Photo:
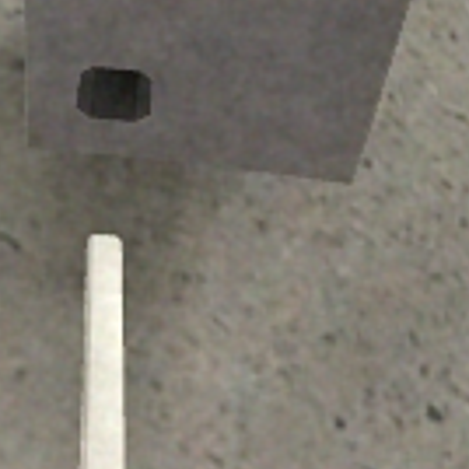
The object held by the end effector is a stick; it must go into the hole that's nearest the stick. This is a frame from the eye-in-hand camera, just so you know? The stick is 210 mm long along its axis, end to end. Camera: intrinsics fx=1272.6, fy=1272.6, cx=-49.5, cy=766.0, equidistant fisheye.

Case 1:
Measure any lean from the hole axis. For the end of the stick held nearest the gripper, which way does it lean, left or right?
right

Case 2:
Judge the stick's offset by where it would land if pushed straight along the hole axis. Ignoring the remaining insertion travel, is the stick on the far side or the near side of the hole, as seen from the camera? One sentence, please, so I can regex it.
It is on the far side.
